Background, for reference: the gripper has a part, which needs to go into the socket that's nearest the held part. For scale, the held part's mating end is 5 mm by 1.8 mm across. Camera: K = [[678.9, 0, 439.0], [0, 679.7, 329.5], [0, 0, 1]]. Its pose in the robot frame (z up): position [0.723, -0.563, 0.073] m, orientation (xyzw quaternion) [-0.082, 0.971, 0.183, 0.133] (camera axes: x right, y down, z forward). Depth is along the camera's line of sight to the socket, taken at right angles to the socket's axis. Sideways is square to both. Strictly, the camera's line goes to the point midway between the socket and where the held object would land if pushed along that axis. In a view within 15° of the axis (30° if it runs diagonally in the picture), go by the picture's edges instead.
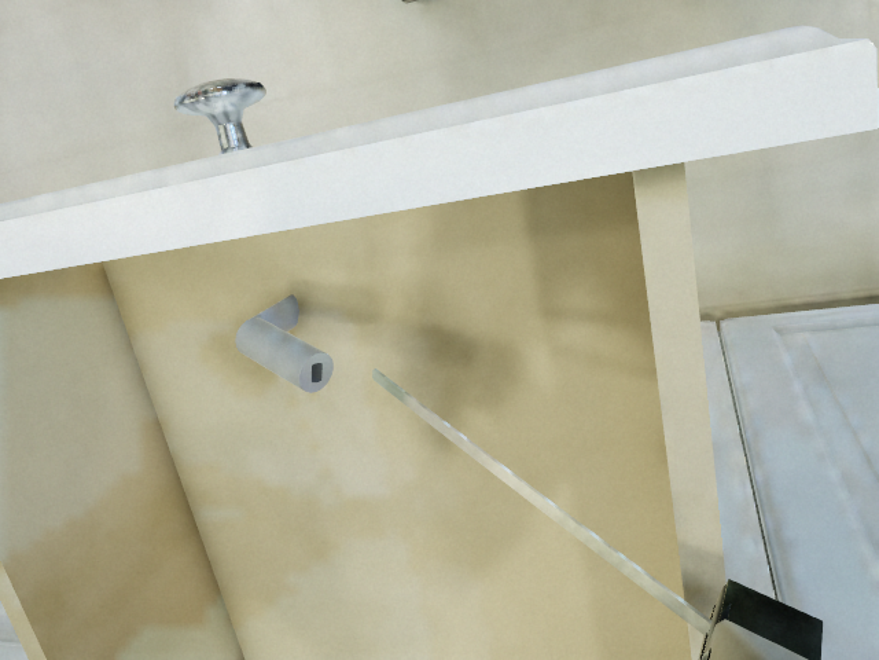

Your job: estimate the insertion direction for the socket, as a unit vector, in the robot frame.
[0.91, 0.01, -0.42]
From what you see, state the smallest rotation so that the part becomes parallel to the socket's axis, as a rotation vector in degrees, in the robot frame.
[2, -6, 4]
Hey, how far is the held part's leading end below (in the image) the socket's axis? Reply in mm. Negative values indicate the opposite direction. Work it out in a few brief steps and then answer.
Leading end at [373, 373], socket at [316, 372]
Gap along the axis ≈ 26.3 mm
Pushed straight in, it lands at [326, 348]
Its miss has a component of 25.9 px up in the image
Scale that way ≈ 2.68 px/mm
Offset = 25.9 / 2.68 = 9.7 mm
Final answer: -9.7
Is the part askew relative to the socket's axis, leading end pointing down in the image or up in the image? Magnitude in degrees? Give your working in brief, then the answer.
Leading end at [373, 373]
50 mm back along its center line: [471, 447]
If it were straight, that would be at [483, 431]
The difference has a component of 20.0 px down in the image
At about 3.26 px/mm, that's 20.0 / 3.26 = 6.1 mm
Its rear end leans asin(6.1 / 50) = 7° that way, so its leading end points up in the image
Final answer: up, 7°
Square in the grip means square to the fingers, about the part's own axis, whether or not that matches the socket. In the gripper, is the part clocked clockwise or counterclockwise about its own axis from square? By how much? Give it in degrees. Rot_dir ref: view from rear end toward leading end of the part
Unclear from this view: somewhere between 15° clockwise and 20° counterclockwise. I'd look again from closer, or from another side.
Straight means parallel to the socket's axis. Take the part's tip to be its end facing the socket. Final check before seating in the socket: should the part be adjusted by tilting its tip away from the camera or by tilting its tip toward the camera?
It should be adjusted by tilting its tip 2° toward the camera.
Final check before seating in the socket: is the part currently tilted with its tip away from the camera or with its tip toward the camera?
It is tilted with its tip 2° away from the camera.
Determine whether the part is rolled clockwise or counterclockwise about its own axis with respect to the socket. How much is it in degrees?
Unclear from this view: somewhere between 6° clockwise and 29° counterclockwise. A closer look or another angle would help.
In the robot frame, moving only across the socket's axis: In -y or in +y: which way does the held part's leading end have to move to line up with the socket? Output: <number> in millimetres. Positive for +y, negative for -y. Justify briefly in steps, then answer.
Move down in the image ≈ 9.7 mm, along [0.24, 0.81, 0.54]
Move away from the camera ≈ 2.2 mm, along [-0.35, 0.59, -0.73]
y: 9.7 × 0.81 + 2.2 × 0.59 = 9.2 mm
Final answer: 9.2
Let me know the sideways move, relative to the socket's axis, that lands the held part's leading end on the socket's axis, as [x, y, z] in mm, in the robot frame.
[1.6, 9.1, 3.6]
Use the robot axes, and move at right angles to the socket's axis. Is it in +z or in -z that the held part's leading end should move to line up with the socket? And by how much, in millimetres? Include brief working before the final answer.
Move down in the image ≈ 9.7 mm, along [0.24, 0.81, 0.54]
Move away from the camera ≈ 2.2 mm, along [-0.35, 0.59, -0.73]
z: 9.7 × 0.54 + 2.2 × -0.73 = 3.6 mm
Final answer: +z, 3.6 mm
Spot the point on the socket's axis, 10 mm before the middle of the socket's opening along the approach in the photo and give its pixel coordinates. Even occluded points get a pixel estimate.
[334, 382]
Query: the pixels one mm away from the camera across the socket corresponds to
1.8
